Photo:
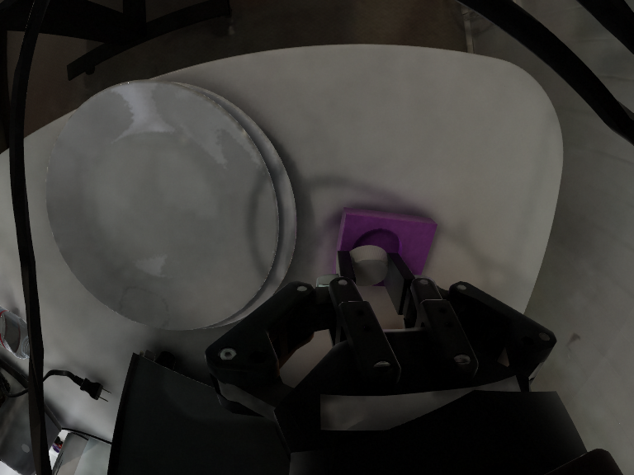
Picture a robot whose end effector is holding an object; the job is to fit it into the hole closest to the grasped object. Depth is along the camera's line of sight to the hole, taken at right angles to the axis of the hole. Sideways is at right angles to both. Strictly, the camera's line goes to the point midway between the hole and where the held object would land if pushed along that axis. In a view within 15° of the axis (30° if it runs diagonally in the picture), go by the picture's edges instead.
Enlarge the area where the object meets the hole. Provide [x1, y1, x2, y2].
[320, 210, 440, 330]
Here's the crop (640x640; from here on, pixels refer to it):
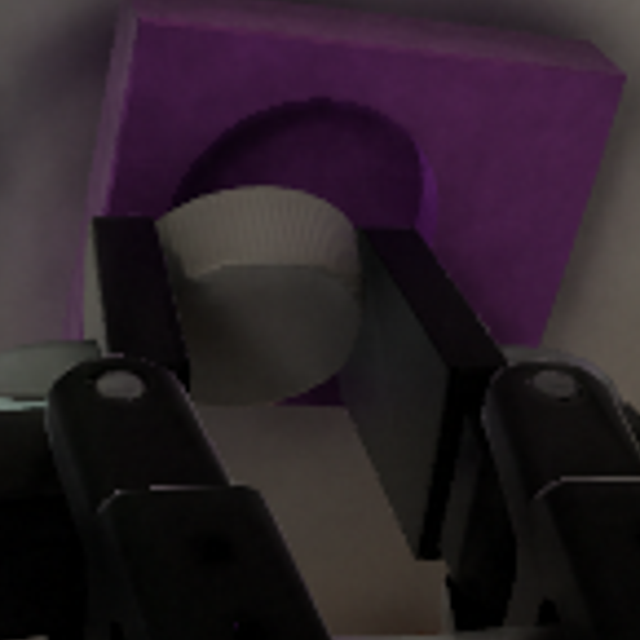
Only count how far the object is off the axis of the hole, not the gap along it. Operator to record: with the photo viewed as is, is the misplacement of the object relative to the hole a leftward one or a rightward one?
Leftward
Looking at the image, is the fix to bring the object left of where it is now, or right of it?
The fix is to bring it right.
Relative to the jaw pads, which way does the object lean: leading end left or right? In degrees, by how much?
left, 3°
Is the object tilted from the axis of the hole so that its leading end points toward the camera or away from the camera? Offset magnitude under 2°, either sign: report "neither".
toward
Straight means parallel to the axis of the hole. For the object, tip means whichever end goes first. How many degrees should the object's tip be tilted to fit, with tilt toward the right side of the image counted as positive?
-8°
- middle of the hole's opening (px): (304, 229)
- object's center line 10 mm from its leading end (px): (254, 338)
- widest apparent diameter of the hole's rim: 282 px
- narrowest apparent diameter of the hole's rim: 237 px
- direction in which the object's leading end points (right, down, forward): [-0.04, -0.69, 0.73]
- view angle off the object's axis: 50°
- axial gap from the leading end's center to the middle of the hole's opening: 4.7 mm
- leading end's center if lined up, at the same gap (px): (314, 248)
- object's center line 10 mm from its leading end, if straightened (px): (258, 317)
